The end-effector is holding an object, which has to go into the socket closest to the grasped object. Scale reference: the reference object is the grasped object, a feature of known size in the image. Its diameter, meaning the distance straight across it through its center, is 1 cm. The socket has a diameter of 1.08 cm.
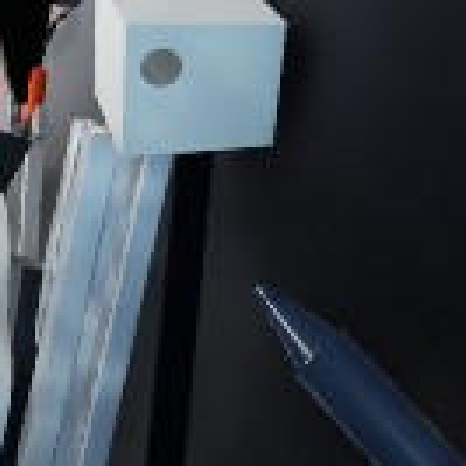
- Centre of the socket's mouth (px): (161, 67)
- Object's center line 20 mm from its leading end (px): (344, 379)
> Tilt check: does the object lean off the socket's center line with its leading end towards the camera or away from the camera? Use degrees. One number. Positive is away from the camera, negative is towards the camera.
-37
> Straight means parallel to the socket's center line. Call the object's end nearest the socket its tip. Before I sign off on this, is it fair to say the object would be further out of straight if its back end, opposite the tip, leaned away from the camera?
Yes
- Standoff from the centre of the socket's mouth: 93 mm
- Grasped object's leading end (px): (258, 286)
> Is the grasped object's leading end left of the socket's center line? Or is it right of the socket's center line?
Left
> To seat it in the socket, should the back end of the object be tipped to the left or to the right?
left
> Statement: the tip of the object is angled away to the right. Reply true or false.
false
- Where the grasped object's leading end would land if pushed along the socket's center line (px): (140, 69)
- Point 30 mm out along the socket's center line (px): (190, 116)
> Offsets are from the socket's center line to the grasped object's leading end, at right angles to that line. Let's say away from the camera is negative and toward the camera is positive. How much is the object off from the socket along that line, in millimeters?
+2 mm
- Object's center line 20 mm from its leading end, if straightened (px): (304, 370)
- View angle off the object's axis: 80 degrees
